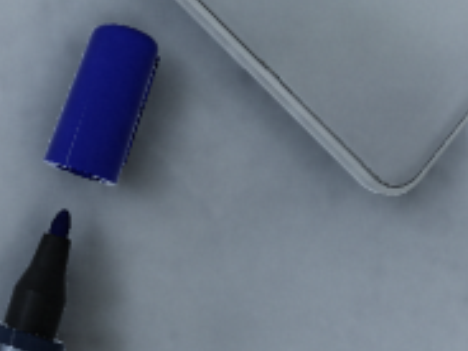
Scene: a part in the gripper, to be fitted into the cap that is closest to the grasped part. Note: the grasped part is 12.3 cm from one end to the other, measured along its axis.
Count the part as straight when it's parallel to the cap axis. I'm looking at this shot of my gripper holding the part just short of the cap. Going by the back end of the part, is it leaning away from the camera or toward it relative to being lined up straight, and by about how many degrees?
Toward the camera, 7°
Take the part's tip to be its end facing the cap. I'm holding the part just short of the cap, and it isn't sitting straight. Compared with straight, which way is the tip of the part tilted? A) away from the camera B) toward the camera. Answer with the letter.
A
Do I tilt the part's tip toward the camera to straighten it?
Yes.
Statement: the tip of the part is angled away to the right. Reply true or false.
false
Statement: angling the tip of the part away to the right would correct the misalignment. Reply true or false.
true
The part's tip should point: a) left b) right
b
